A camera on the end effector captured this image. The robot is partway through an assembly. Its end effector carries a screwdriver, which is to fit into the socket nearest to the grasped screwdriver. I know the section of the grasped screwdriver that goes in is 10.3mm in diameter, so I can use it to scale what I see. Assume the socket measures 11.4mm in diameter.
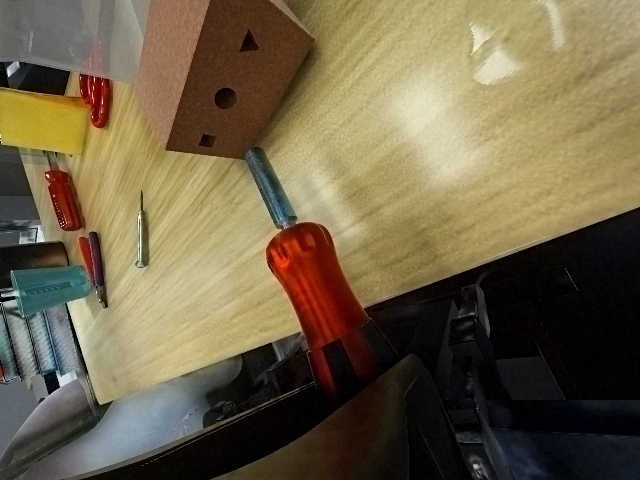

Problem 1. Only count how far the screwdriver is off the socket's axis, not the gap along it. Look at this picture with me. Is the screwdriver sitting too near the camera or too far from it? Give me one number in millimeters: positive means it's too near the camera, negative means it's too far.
-3 mm
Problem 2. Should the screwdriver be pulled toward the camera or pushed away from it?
pulled
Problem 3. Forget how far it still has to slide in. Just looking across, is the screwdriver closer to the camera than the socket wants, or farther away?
farther away
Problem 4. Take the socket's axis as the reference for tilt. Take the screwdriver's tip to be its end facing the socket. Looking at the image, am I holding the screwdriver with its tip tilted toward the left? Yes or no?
No
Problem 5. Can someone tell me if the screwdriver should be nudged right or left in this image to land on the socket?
It should be nudged right.
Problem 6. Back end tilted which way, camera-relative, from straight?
Toward the camera.
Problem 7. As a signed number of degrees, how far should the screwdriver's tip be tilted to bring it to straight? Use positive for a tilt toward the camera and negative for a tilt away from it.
+5°
